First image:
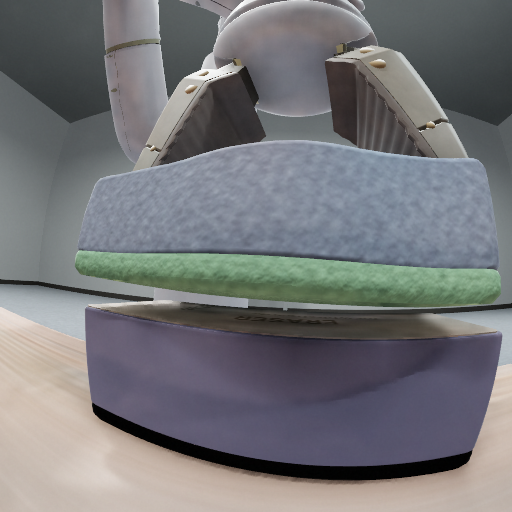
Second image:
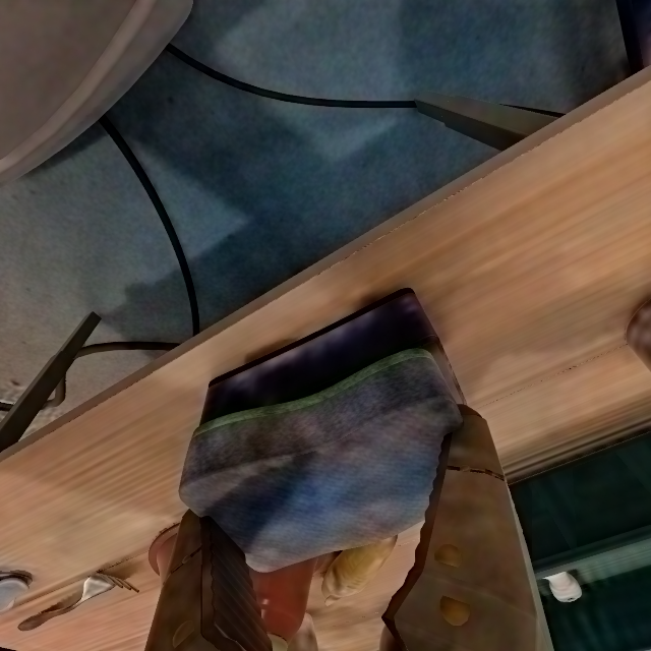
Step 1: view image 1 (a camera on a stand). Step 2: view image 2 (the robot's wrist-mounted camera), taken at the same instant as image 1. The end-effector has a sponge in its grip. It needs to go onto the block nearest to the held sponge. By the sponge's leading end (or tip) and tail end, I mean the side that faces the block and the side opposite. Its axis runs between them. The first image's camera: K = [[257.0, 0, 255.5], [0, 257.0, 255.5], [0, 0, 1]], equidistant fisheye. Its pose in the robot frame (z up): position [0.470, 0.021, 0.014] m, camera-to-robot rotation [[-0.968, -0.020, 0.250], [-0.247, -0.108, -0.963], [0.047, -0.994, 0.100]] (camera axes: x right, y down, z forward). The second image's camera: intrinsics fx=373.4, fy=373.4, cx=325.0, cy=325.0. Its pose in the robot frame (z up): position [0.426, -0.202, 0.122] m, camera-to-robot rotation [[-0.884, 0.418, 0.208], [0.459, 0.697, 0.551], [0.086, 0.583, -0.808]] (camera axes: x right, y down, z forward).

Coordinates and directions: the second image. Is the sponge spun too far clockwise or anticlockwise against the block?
clockwise
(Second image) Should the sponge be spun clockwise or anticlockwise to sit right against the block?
anticlockwise
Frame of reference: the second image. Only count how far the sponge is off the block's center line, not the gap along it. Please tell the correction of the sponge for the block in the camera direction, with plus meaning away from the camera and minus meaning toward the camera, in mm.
-2.8 mm
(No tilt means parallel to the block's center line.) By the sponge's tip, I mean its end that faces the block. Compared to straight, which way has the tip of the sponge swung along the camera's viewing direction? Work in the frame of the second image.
Away from the camera
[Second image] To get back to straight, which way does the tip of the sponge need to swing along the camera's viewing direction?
Toward the camera
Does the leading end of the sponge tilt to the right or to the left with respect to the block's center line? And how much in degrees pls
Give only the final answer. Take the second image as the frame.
1 degree right
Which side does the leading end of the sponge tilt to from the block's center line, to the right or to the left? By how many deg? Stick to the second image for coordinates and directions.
1 degree right
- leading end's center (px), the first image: x=280, y=300
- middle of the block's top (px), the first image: x=284, y=318
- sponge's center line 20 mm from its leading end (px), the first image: x=285, y=239
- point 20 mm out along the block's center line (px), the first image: x=287, y=258
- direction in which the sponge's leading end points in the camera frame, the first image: [-0.09, 0.98, -0.18]
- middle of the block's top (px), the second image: x=332, y=426
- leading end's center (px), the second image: x=334, y=440
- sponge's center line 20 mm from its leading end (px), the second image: x=338, y=475
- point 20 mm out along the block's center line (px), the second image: x=337, y=461
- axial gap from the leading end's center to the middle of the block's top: 0.0062 m
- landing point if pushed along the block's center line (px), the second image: x=333, y=429
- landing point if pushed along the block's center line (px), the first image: x=279, y=319
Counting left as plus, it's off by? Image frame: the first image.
1.5 mm
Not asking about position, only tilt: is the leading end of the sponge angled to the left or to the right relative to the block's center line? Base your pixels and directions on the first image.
left
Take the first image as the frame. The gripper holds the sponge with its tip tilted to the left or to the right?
The tip is tilted to the left.
